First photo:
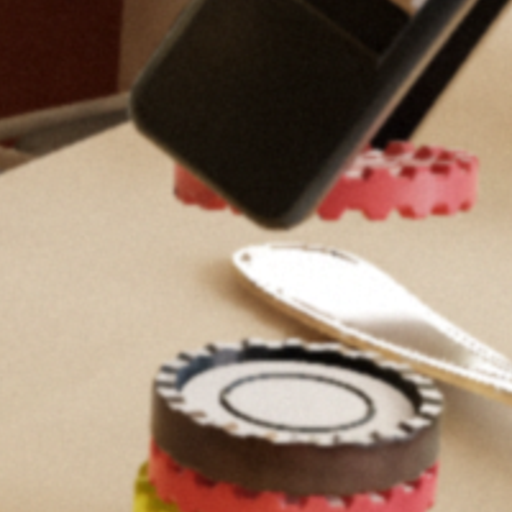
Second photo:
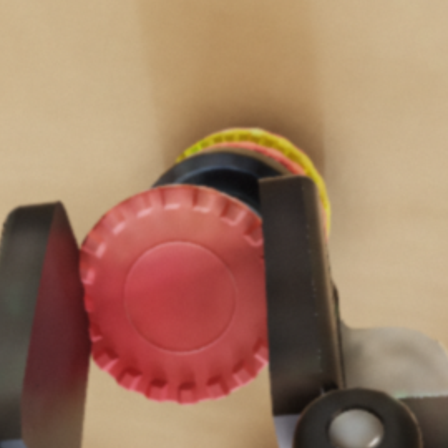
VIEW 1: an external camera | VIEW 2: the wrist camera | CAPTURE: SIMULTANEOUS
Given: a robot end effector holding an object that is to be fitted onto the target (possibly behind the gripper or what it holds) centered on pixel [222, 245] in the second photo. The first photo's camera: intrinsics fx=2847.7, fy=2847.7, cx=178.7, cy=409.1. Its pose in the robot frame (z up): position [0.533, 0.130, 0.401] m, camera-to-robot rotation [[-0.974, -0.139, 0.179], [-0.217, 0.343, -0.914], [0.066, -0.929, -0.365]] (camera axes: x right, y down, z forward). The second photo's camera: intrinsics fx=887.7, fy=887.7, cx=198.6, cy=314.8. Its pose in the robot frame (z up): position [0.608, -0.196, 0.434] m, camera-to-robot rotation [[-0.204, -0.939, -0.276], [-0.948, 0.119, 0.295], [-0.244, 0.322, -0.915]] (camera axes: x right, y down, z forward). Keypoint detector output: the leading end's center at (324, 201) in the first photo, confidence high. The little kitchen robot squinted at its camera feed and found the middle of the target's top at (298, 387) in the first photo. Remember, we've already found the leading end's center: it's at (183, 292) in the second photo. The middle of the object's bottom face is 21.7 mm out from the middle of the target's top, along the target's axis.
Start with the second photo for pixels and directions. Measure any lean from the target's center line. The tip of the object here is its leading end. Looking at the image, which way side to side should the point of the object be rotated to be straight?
Right

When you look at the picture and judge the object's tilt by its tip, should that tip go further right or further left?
The tip should go further right.

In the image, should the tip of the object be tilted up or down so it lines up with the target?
up

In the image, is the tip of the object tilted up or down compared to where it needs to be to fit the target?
down

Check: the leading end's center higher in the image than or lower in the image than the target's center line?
lower

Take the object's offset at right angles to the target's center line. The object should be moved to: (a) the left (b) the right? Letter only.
b
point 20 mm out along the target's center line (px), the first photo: (313, 212)
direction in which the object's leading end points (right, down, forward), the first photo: [-0.02, 0.98, 0.19]
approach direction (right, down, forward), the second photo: [0.24, -0.32, 0.91]
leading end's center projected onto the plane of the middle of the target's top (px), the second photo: (216, 254)
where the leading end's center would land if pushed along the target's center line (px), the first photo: (307, 393)

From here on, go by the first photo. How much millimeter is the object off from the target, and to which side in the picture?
1.1 mm to the right

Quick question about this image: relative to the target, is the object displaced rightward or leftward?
It's displaced rightward.
